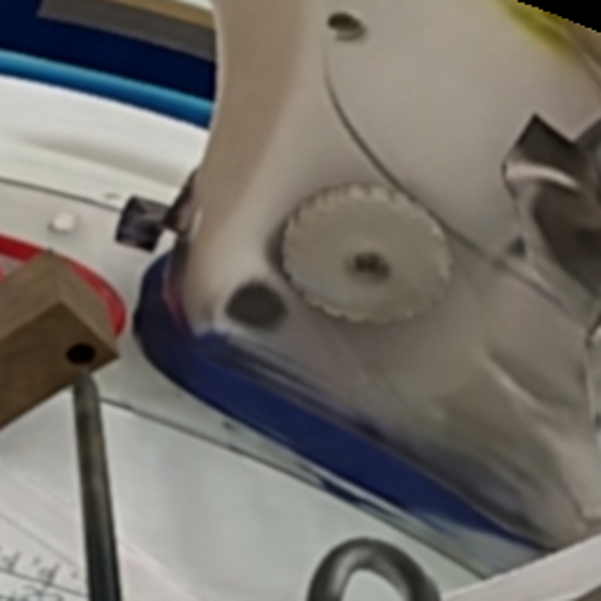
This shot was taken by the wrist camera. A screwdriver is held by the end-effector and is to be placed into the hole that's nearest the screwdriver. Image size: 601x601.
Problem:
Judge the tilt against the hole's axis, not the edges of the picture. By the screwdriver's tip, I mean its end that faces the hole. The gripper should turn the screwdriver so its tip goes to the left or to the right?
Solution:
So the tip goes to the left.
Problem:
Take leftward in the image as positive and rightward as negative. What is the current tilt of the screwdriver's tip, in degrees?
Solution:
-3°
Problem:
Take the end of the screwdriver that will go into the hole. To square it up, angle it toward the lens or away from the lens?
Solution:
Toward the lens
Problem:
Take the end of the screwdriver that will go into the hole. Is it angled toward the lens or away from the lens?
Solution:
Away from the lens
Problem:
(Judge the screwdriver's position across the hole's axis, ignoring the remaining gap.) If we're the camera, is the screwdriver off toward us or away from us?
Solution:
away from us
